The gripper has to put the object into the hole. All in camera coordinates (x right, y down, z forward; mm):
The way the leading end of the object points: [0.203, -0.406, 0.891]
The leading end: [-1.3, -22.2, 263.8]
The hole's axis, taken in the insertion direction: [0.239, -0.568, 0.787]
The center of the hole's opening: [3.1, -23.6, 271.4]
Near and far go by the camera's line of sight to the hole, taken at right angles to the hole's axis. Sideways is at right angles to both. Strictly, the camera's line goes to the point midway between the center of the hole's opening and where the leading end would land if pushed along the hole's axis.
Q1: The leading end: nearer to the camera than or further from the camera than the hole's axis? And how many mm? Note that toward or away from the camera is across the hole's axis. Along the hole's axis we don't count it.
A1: nearer, 2.1 mm
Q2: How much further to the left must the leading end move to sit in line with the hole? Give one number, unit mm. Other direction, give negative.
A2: -3.7
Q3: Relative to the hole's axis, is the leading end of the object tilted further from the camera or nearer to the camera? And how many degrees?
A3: further, 11 degrees
